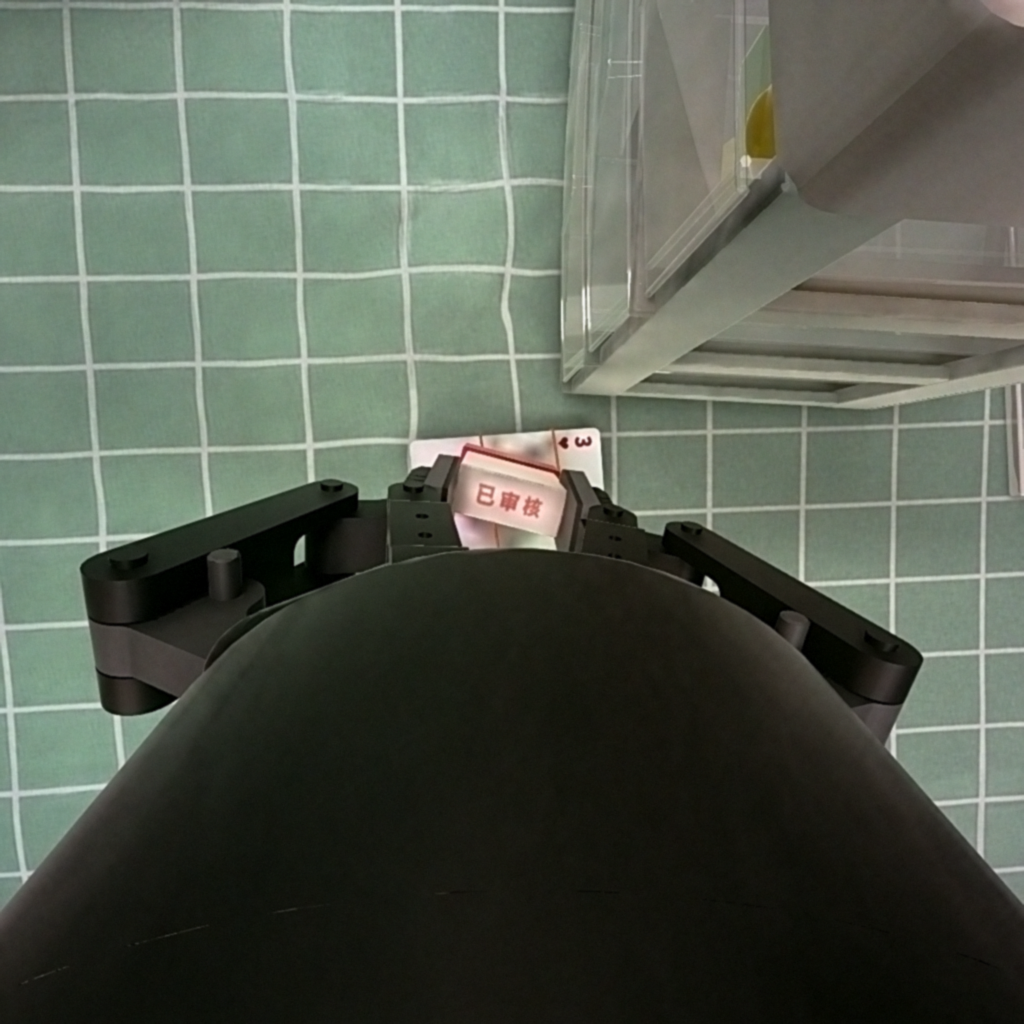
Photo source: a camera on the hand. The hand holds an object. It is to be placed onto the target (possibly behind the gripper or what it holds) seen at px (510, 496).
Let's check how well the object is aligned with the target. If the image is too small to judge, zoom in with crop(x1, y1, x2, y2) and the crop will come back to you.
crop(310, 310, 710, 710)
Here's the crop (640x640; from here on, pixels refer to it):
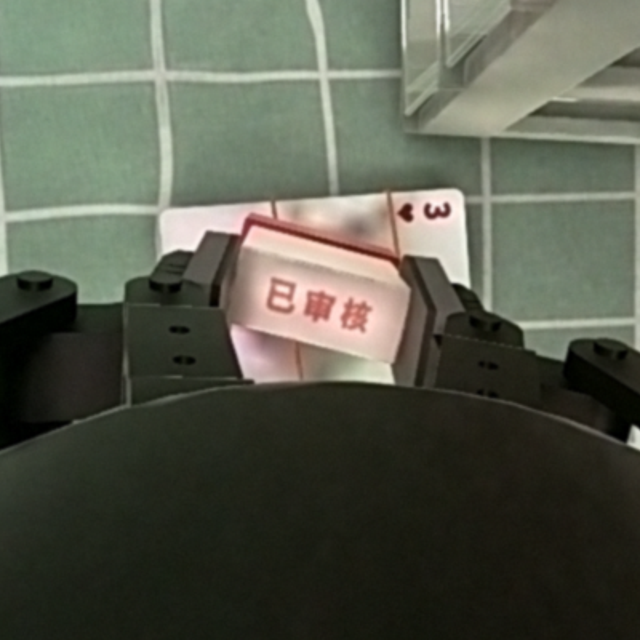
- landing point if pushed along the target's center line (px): x=309, y=264
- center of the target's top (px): x=320, y=299

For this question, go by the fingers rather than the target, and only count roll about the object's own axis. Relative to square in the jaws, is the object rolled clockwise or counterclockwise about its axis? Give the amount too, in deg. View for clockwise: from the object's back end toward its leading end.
clockwise, 8 deg

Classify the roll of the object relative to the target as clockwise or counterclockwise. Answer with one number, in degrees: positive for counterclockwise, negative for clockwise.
-19

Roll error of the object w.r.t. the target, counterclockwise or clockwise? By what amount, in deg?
clockwise, 19 deg

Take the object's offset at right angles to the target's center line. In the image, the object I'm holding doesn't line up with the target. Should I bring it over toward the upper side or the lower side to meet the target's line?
lower

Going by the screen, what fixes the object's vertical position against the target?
Bring it lower
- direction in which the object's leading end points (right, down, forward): [-0.03, -0.19, 0.98]
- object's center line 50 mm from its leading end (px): x=317, y=294

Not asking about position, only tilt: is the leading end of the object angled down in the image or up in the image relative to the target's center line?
up
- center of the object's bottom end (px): x=312, y=263

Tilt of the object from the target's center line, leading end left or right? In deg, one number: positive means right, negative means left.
1
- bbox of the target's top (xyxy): [157, 183, 478, 415]
